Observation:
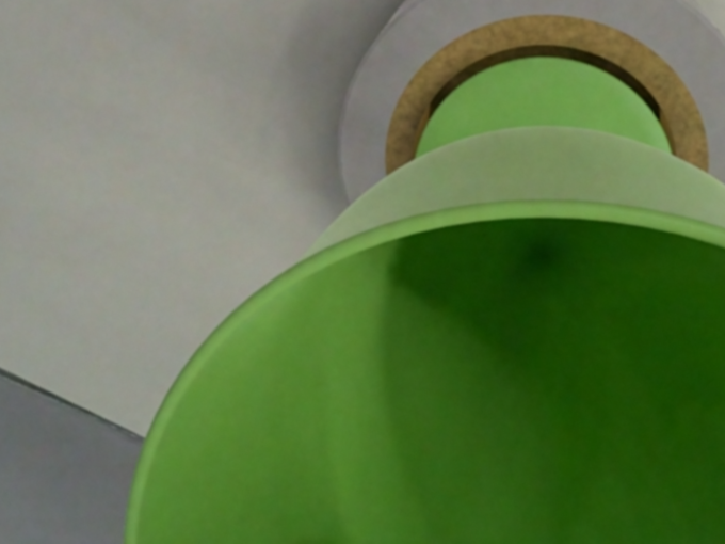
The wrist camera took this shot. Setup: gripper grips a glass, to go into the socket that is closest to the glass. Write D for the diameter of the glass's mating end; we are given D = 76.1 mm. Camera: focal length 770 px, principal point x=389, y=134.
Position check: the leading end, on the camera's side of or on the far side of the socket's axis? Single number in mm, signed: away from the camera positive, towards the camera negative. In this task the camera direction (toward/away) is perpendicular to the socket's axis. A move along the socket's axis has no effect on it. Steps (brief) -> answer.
Leading end at x=540, y=184, socket at x=540, y=169
Gap along the axis ≈ 11.6 mm
Pushed straight in, it lands at x=540, y=168
Its miss has a component of 1.5 px towards the camera
Scale that way ≈ 2.92 px/mm
Offset = 1.5 / 2.92 = 0.5 mm
Answer: -0.5
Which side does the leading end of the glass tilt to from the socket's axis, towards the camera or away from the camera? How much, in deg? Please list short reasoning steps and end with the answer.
If it were straight, the glass would be seen about 26° from end-on
It's seen about 14° from end-on
Its tail end leans 26 - 14 = 12° towards the camera, so its leading end points away from the camera
Answer: 12° away
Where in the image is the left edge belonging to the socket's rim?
x=412, y=166
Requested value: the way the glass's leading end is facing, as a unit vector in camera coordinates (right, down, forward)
[0.18, -0.18, 0.97]
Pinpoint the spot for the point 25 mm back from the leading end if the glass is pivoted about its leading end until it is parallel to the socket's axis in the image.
x=539, y=226
